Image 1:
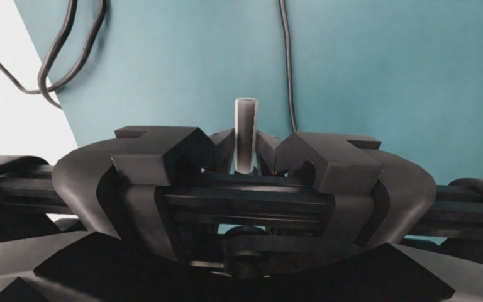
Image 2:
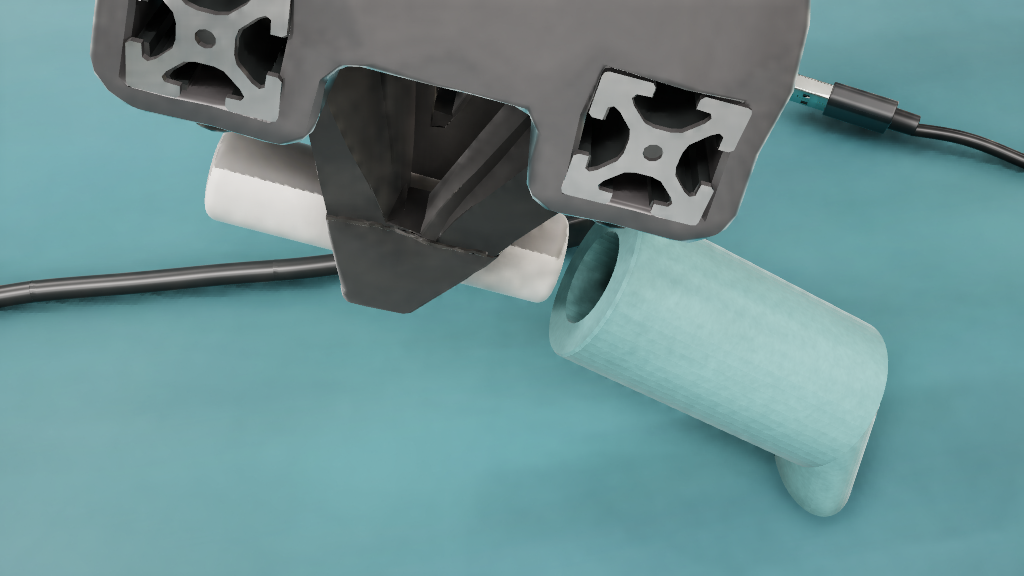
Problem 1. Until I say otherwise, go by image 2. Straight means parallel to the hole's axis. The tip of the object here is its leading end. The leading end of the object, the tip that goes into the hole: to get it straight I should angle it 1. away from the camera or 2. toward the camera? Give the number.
1
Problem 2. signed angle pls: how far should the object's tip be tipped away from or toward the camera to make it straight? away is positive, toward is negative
+7°
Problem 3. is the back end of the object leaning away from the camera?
yes
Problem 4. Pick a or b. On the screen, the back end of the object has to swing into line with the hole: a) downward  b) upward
b
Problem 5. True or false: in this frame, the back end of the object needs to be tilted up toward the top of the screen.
True
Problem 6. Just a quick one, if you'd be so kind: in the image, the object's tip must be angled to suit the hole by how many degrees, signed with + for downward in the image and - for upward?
+11°
